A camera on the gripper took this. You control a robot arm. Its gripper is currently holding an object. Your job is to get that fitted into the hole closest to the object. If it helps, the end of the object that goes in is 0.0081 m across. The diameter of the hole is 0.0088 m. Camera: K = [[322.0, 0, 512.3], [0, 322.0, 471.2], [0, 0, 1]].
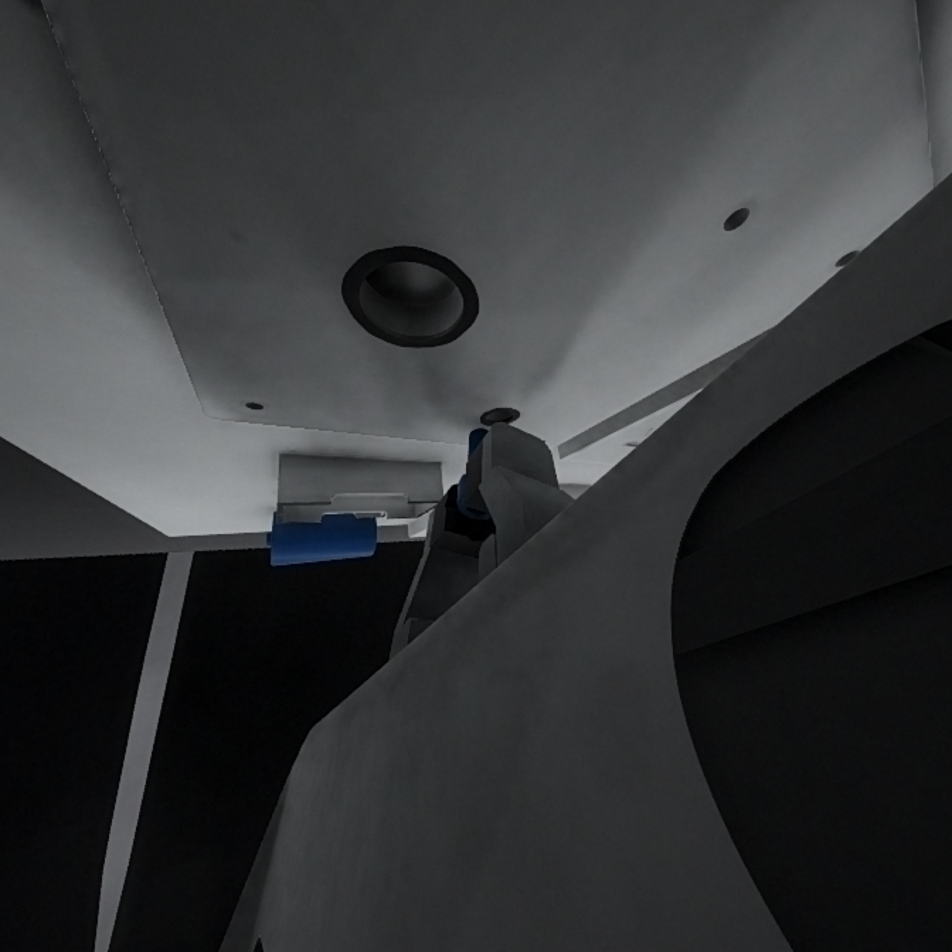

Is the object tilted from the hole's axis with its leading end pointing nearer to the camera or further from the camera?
Further
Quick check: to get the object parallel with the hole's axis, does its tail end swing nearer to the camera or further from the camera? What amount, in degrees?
Further, 28 degrees
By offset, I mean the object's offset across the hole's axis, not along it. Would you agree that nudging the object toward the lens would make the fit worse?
No
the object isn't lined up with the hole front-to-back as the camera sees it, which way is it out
back, away from the camera
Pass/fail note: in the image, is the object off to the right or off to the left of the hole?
Off to the left
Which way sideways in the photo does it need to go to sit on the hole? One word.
right
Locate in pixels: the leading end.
(481, 437)
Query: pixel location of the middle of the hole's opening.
(499, 417)
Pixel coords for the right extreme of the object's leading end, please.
(493, 436)
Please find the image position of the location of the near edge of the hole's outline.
(499, 410)
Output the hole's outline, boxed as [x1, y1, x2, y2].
[485, 410, 513, 423]
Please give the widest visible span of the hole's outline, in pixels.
28 px
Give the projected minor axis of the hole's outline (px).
12 px
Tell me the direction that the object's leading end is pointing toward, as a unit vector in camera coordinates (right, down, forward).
[-0.06, -0.72, 0.69]
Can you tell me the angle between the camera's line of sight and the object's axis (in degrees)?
40 degrees
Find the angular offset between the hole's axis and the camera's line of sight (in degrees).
64 degrees
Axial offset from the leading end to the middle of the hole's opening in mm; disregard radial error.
4 mm
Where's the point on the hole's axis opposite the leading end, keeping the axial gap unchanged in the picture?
(501, 428)
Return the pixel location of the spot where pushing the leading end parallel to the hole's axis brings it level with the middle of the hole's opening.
(479, 426)
